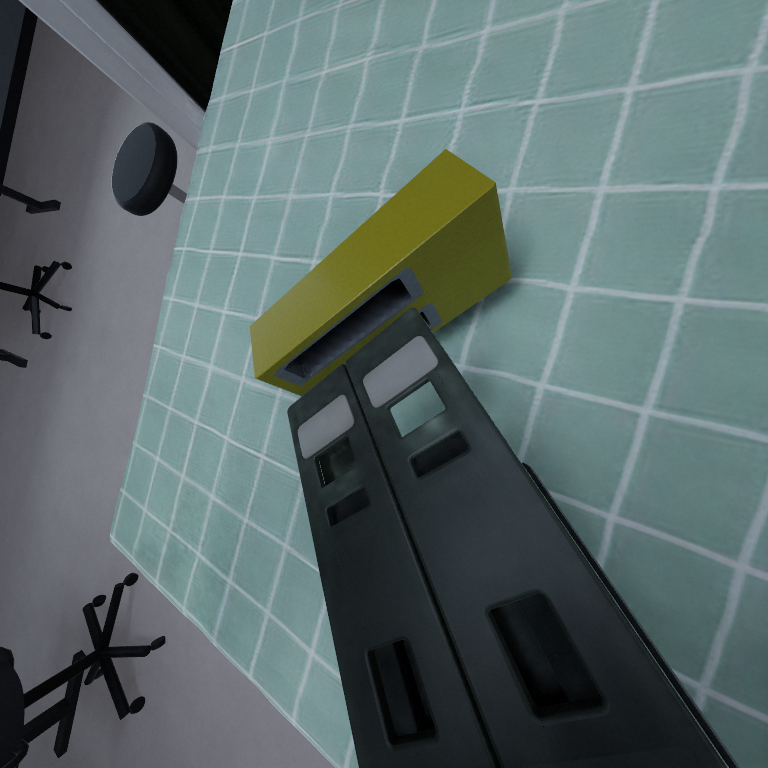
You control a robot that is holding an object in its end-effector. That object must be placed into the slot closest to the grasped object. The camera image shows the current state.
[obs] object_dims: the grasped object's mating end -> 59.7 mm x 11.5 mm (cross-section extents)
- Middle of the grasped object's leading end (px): (351,366)
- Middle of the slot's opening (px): (346,334)
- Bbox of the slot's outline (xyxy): [282, 276, 413, 379]
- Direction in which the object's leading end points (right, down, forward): [-0.36, -0.77, 0.52]
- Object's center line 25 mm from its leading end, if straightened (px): (374,427)
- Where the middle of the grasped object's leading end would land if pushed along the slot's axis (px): (336,324)
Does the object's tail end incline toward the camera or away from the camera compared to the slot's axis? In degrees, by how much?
0 deg
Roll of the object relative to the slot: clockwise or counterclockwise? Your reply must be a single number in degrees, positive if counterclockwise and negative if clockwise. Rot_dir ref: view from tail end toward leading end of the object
3
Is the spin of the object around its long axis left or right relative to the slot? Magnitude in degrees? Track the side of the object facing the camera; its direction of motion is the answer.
Left, 3 deg
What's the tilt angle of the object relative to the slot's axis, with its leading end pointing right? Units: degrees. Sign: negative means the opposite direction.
-1
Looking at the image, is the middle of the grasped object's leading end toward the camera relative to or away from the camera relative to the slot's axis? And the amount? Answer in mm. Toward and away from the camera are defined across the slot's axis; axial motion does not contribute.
Toward, 7.4 mm
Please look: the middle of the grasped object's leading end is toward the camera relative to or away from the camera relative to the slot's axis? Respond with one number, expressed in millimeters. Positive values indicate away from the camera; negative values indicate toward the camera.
-7.4
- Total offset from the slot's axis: 7.7 mm
